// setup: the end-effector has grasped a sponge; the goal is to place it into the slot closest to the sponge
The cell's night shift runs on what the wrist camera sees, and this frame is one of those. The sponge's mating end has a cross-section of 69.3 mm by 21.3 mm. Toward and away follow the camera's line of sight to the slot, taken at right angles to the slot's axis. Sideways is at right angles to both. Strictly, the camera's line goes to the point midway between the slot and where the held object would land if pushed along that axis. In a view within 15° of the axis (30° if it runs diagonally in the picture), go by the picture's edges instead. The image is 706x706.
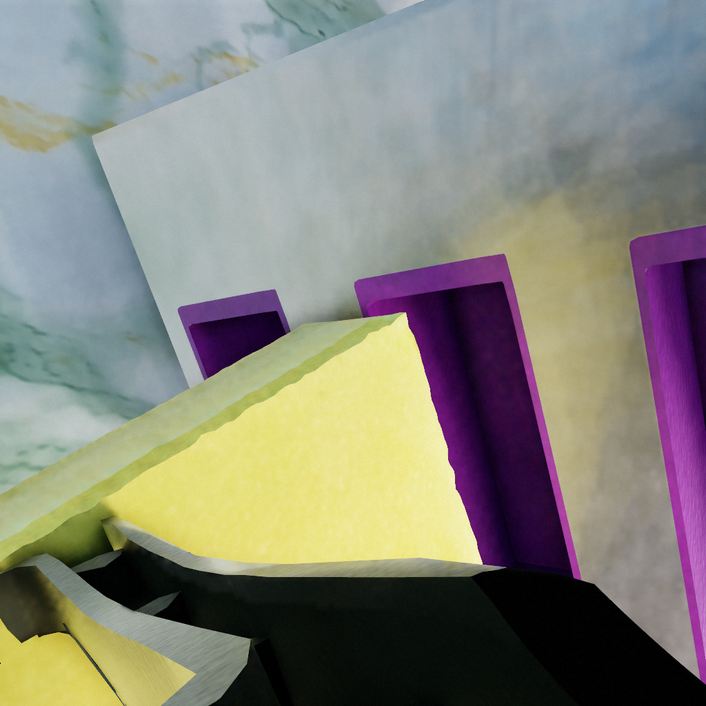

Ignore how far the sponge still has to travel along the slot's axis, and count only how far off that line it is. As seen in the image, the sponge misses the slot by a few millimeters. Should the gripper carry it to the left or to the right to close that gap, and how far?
To the right, 8 mm
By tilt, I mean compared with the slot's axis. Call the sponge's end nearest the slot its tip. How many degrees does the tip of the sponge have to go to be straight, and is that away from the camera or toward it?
8°, away from the camera
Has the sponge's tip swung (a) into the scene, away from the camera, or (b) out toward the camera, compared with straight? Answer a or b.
b
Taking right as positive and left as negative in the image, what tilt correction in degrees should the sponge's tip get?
-8°
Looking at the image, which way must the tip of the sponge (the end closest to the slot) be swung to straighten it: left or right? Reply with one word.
left
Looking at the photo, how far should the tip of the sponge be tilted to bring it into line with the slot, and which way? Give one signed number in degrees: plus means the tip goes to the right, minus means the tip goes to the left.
-8°
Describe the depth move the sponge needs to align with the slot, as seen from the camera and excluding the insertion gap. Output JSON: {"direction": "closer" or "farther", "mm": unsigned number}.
{"direction": "closer", "mm": 6}
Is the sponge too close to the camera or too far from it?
Too far
